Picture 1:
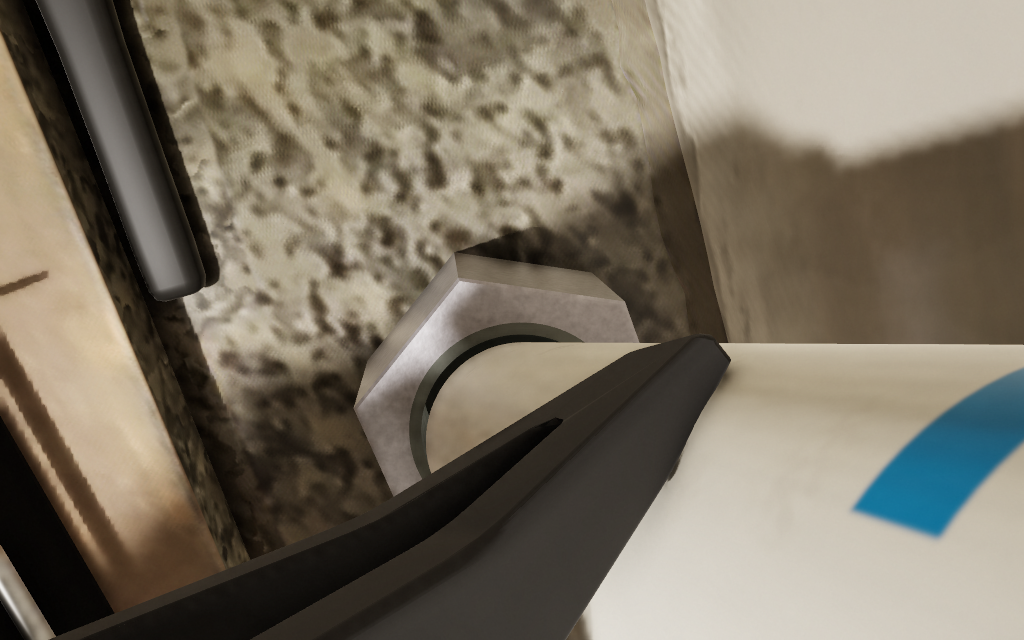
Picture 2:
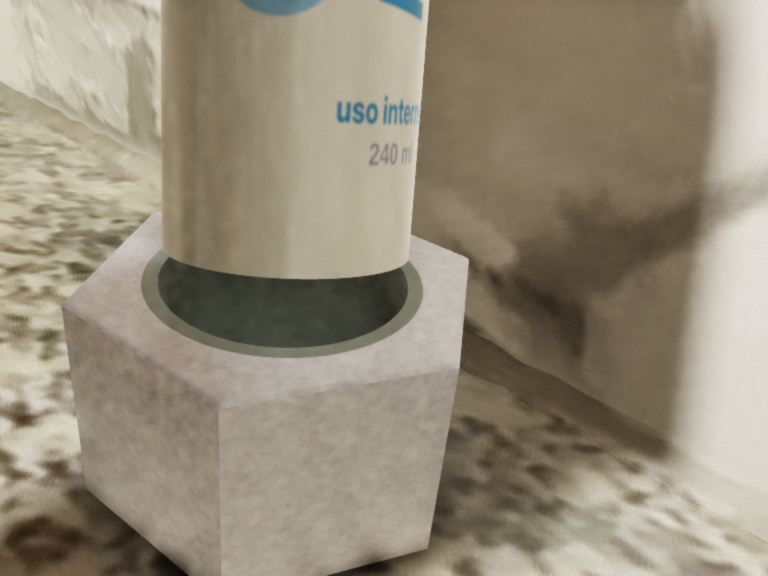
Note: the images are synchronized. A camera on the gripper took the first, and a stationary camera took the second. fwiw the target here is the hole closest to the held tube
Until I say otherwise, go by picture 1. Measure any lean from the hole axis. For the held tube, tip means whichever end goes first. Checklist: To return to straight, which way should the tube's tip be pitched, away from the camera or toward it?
The tip should be pitched 11° toward the camera.

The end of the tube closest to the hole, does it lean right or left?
It leans left.

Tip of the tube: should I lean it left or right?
Right.
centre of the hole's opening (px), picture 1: (519, 429)
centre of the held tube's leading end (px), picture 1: (522, 438)
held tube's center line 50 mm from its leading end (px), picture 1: (580, 469)
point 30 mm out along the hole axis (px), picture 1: (532, 475)
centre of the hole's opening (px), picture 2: (285, 277)
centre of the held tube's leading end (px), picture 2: (287, 248)
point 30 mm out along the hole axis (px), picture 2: (290, 132)
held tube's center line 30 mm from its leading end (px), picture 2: (293, 90)
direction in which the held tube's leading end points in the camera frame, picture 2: [-0.07, 0.96, 0.25]
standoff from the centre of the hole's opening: 6.5 mm
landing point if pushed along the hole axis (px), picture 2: (286, 277)
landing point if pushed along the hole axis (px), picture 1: (519, 429)
